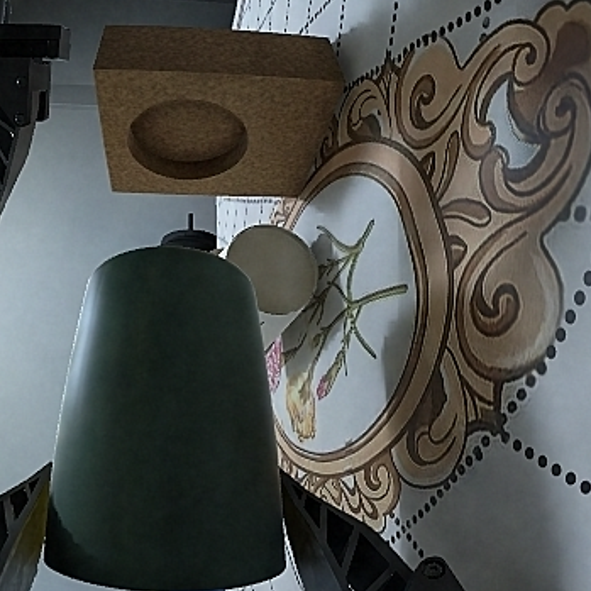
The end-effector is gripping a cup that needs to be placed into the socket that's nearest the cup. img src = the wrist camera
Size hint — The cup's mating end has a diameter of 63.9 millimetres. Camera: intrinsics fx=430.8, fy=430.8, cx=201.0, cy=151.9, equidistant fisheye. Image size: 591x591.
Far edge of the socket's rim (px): [186, 179]
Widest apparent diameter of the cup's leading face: 143 px
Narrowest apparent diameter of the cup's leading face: 68 px
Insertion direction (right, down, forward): [-0.01, -0.77, 0.64]
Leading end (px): [171, 281]
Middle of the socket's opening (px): [187, 143]
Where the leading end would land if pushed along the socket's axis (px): [177, 119]
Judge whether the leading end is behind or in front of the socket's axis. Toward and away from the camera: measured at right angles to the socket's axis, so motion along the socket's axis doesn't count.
In front
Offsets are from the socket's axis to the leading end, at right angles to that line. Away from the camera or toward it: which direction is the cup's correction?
Away from the camera.
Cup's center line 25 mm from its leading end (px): [169, 341]
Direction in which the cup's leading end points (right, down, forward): [-0.01, -0.70, 0.71]
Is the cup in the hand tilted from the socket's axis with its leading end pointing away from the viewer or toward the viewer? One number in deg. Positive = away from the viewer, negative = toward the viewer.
5.3
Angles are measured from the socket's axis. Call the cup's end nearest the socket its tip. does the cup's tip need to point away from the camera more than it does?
no
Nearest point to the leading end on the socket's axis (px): [185, 298]
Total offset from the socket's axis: 19 mm
